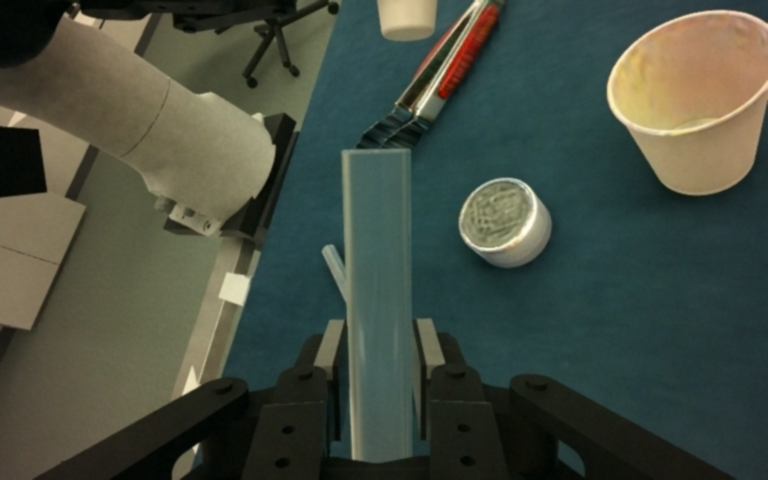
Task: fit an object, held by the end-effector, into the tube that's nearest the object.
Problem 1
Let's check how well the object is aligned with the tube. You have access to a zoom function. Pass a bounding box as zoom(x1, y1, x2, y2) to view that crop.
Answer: zoom(300, 0, 520, 220)
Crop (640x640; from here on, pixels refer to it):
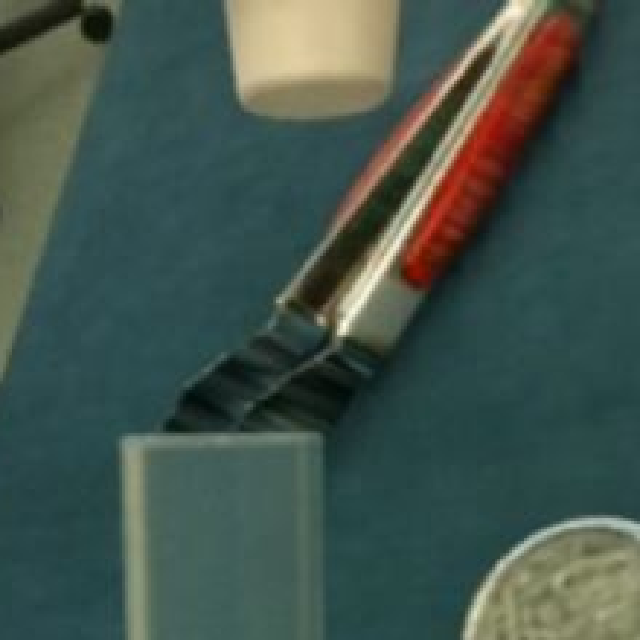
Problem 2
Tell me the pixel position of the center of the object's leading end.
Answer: (314, 102)
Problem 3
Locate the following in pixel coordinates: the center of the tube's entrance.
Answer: (221, 434)
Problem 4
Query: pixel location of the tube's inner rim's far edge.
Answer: (224, 434)
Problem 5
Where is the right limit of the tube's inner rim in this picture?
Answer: (311, 432)
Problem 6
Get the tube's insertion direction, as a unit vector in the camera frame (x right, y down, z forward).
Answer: [0.02, 0.98, 0.19]
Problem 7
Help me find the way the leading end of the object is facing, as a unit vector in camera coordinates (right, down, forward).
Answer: [0.03, 0.98, 0.19]
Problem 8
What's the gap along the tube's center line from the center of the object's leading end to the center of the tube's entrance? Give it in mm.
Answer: 32.3 mm
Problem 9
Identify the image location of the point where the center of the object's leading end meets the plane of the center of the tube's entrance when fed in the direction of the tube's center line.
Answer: (316, 432)
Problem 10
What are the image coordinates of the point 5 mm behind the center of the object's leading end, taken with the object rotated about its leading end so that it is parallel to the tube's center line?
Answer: (314, 48)
